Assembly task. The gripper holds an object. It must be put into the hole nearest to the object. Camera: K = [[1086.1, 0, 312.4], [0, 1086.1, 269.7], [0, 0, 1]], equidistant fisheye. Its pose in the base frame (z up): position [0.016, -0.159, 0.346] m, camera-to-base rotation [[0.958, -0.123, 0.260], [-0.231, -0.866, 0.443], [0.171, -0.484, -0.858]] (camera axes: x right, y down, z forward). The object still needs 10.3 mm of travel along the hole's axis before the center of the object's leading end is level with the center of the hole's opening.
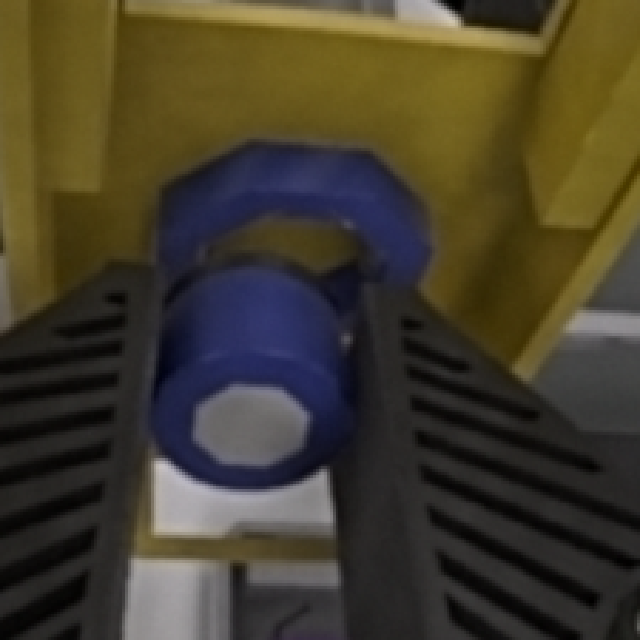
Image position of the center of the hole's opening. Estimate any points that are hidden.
(289, 276)
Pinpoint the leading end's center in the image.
(249, 312)
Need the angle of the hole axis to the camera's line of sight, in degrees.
56 degrees
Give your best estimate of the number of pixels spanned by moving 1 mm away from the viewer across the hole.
4.2
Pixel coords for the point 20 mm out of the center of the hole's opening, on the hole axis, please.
(295, 411)
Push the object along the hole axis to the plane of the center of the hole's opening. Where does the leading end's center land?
(247, 243)
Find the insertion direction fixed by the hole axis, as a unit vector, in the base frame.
[0.20, 0.98, -0.09]
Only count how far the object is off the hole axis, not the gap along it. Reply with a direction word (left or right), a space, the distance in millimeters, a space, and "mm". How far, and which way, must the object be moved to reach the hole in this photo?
right 5.2 mm
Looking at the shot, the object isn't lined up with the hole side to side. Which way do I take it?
Right
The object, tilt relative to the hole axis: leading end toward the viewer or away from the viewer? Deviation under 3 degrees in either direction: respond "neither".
Away
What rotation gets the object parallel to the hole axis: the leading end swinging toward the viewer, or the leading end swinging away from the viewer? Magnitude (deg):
Toward, 19 degrees
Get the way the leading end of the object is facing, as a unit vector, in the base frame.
[0.23, 0.89, -0.40]
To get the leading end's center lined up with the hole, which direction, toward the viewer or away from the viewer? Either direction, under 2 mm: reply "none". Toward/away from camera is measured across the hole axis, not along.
Away
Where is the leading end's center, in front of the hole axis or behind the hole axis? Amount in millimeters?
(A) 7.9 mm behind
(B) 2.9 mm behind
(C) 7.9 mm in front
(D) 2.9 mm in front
C
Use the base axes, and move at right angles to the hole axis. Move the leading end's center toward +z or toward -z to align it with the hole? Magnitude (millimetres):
-z, 7.0 mm
